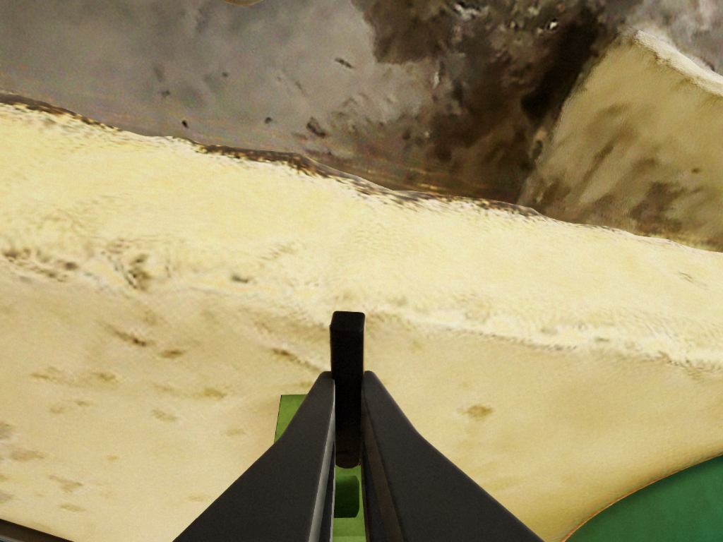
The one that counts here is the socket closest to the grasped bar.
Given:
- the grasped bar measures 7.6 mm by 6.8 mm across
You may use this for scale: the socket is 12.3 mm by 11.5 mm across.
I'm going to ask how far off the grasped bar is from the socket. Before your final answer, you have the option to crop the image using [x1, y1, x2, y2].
[260, 332, 470, 542]
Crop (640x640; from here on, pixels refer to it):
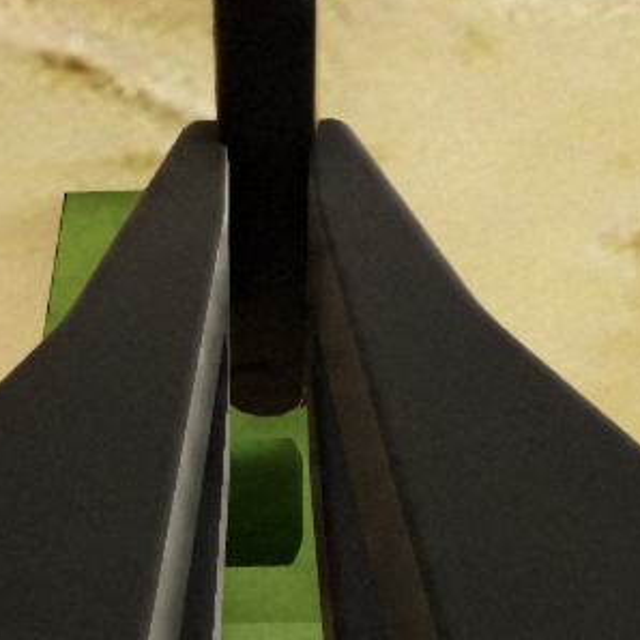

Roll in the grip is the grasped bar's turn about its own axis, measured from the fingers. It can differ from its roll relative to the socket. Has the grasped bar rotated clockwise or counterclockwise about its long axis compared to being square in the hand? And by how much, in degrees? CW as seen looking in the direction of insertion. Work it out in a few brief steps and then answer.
Across its leading end, its midline runs from (231, 380) to (312, 387)
Square in the fingers, that would run from (230, 385) to (312, 383)
So it's rolled about 7° clockwise
Final answer: Clockwise, 7 deg

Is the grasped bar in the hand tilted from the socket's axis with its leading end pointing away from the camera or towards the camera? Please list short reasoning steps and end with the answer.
Leading end at (272, 384)
30 mm back along its center line: (269, 134)
If it were straight, that would be at (243, 170)
The difference has a component of 32.2 px away from the camera
At about 11.26 px/mm, that's 32.2 / 11.26 = 2.9 mm
Its back end leans asin(2.9 / 30) = 6° that way, so its leading end points towards the camera
Final answer: Towards

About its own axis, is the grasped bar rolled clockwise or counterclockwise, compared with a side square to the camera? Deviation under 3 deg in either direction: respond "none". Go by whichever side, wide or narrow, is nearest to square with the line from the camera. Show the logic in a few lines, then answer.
Across its leading end, its midline runs from (231, 380) to (312, 387)
Square to the camera, that would run from (230, 385) to (312, 383)
So it's rolled about 7° clockwise
Final answer: Clockwise

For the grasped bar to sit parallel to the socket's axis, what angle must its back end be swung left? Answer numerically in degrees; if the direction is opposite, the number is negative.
5

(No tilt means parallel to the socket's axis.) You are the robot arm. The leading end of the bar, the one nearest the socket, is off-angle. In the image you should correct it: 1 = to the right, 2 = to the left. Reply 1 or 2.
1

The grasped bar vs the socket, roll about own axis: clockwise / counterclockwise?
Clockwise

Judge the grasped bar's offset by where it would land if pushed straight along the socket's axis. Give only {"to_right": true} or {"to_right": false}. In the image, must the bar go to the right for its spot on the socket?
{"to_right": false}

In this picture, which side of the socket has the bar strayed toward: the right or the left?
It has strayed toward the right.

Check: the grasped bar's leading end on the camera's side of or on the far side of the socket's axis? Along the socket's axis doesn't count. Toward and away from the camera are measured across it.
Far side

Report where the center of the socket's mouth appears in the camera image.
(234, 501)

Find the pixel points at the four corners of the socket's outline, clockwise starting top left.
(171, 440), (303, 437), (302, 565), (162, 568)

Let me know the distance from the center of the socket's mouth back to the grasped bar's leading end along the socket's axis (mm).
15.7 mm

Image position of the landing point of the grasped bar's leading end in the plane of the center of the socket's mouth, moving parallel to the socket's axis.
(283, 471)
